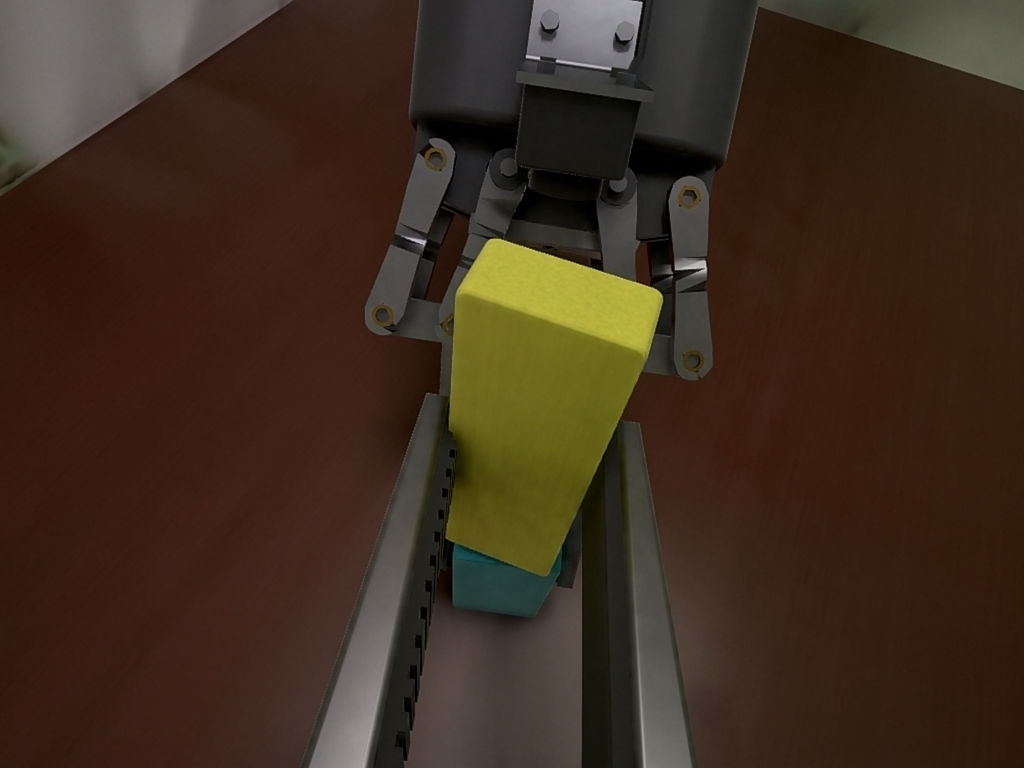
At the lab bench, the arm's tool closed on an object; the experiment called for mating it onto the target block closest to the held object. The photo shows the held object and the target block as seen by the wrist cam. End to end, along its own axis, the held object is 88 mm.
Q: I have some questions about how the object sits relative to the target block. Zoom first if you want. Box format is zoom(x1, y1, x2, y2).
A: zoom(320, 300, 720, 700)
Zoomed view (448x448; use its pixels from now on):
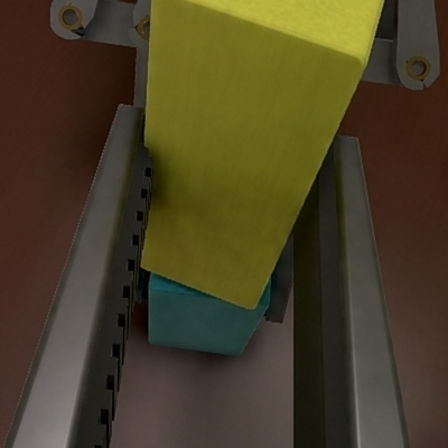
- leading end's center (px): [204, 264]
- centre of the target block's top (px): [212, 266]
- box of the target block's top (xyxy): [148, 229, 272, 305]
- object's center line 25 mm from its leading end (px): [216, 214]
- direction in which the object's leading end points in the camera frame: [-0.11, 0.60, 0.79]
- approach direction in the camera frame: [-0.08, 0.53, 0.85]
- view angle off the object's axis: 24 deg
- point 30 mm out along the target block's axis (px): [223, 220]
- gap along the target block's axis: 1.9 mm
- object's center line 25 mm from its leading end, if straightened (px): [213, 225]
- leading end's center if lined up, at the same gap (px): [212, 264]
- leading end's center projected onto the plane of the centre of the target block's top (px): [204, 266]
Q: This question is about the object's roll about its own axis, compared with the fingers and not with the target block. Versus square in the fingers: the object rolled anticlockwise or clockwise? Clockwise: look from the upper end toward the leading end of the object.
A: clockwise
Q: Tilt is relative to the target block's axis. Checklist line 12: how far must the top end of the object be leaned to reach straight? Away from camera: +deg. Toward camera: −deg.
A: -6°
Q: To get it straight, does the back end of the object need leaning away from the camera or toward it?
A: Toward the camera
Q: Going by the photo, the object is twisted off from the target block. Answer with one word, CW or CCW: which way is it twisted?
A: CW
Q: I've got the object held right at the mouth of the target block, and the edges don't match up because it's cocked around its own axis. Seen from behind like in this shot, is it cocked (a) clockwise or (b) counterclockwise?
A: a
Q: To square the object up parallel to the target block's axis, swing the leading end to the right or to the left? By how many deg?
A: 1 deg right
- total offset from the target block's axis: 1.9 mm
